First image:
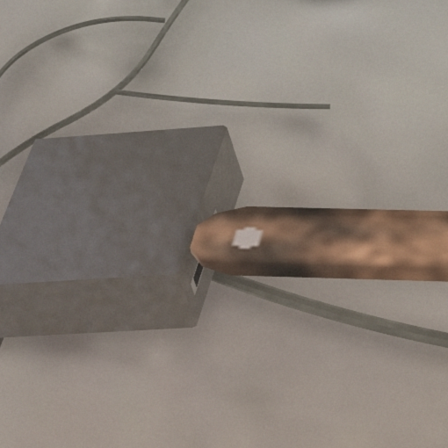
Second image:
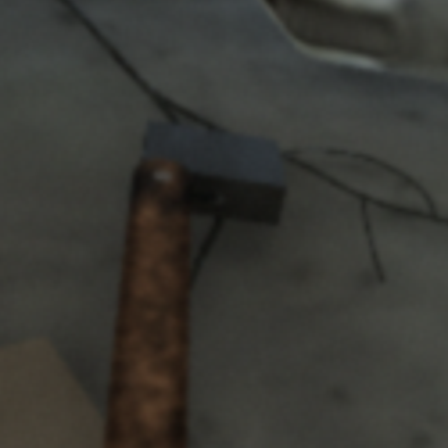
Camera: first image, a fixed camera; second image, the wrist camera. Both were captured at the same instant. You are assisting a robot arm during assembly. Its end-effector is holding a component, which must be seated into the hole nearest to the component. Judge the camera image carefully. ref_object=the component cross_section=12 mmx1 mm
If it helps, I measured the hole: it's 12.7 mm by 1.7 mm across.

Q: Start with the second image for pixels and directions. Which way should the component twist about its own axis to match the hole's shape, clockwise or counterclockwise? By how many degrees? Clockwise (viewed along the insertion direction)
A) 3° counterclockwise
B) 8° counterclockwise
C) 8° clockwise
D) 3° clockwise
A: D

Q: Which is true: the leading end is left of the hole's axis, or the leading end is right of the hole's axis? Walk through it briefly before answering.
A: Leading end at (163, 161), hole at (188, 195)
Gap along the axis ≈ 2.0 mm
Pushed straight in, it lands at (164, 157)
Its miss has a component of 25.0 px left
Scale that way ≈ 4.73 px/mm
Offset = 25.0 / 4.73 = 5.3 mm
Answer: Left

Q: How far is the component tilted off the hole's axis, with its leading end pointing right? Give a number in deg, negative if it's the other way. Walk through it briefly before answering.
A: Leading end at (163, 161)
50 mm back along its center line: (153, 299)
If it were straight, that would be at (158, 272)
The difference has a component of 5.0 px left
At about 5.94 px/mm, that's 5.0 / 5.94 = 0.8 mm
Its back end leans asin(0.8 / 50) = 1° that way, so its leading end points right
Answer: 1

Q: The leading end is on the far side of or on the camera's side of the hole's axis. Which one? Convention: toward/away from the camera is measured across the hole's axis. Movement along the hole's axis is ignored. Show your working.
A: The second image: leading end at (163, 161), hole at (188, 195)
The first image: leading end at (194, 239), hole at (205, 251)
Let g be the gap along the axis, d the offset away from the second image's camera, and s the offset to the right in the second image
s ≈ -5.3 mm
In the second image it looks -7.0 mm out along the axis: 0.4 g + 0.92 d + 0.03 s = -7.0
In the first image it looks -1.3 mm out along the axis: 0.94 g + 0.25 d + 0.22 s = -1.3
Solving: g = 2.1 mm, d = -8.3 mm
Answer: Camera's side

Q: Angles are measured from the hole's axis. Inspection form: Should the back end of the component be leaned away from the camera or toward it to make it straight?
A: The back end should be leaned 6° toward the camera.

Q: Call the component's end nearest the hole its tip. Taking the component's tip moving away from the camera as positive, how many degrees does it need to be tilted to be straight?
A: 6°

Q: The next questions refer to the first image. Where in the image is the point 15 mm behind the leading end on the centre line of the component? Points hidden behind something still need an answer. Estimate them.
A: (306, 242)

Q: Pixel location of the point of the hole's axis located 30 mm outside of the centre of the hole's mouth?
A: (421, 238)

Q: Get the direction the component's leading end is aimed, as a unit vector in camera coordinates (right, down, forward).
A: [-0.98, -0.04, 0.21]

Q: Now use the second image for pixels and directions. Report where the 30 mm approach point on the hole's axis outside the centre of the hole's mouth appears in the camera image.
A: (188, 258)

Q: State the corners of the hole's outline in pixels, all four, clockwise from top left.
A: (159, 187), (218, 195), (216, 202), (158, 194)

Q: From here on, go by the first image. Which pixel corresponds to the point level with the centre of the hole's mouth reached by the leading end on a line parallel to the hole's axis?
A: (179, 240)
